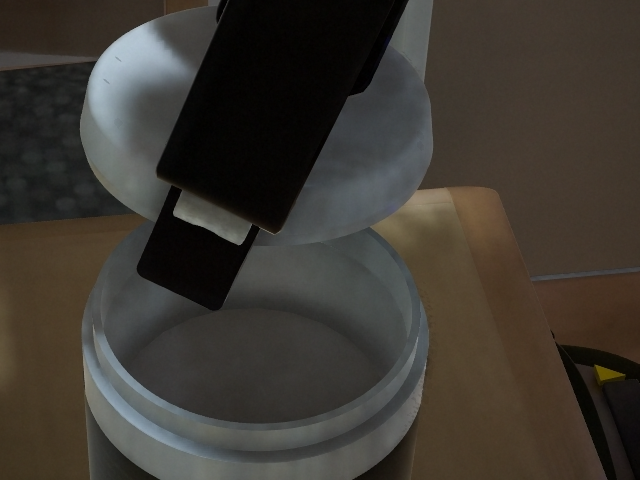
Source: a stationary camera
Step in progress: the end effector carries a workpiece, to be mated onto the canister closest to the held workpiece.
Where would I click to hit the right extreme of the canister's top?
(422, 305)
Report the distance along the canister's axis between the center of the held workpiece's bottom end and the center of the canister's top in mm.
21.2 mm
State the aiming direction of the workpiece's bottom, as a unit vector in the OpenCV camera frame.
[-0.08, 0.79, 0.61]
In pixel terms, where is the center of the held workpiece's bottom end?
(257, 139)
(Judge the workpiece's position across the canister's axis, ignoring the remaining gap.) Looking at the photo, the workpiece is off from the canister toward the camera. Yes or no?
No
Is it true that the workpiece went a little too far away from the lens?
Yes
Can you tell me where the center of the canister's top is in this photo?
(257, 301)
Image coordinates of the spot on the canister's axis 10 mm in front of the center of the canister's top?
(257, 271)
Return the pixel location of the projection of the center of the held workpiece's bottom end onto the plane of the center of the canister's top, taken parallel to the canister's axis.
(255, 204)
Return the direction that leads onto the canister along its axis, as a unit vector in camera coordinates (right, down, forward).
[-0.05, 0.73, 0.68]
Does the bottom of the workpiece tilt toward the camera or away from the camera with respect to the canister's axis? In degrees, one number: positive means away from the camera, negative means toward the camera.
-6
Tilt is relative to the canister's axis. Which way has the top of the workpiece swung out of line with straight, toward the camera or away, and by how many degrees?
Away from the camera, 6°
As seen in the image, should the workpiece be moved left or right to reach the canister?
Right
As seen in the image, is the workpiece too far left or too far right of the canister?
Too far left
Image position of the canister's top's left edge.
(89, 297)
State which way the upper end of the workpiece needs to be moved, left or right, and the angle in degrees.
Left, 2 degrees
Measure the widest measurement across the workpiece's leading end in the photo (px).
347 px
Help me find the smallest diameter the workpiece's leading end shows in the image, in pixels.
196 px
